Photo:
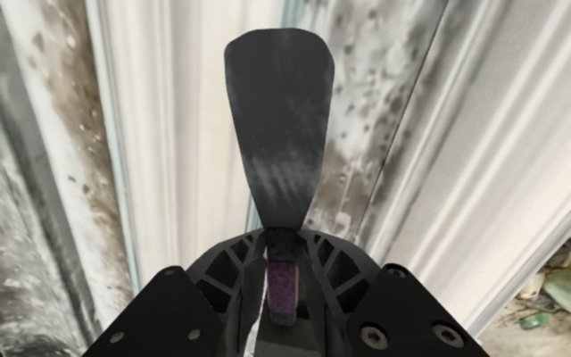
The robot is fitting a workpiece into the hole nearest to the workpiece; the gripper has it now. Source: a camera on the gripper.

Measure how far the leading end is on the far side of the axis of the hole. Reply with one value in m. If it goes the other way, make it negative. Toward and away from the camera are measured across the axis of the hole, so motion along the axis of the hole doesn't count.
-0.0156
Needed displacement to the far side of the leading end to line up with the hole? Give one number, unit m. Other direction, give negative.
+0.0156
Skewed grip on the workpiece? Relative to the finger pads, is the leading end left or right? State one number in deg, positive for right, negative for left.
+1
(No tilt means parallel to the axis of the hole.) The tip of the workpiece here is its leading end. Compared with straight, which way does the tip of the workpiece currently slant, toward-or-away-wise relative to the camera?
Away from the camera
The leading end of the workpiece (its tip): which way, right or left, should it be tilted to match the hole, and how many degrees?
Left, 9°
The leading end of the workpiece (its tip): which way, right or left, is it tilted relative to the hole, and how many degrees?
Right, 9°
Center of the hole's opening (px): (305, 309)
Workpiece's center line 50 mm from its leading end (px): (282, 268)
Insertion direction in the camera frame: [-0.15, 0.91, 0.38]
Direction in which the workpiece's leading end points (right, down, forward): [0.01, 0.92, 0.39]
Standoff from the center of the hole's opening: 0.0033 m
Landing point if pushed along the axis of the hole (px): (282, 321)
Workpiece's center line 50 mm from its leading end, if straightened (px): (295, 268)
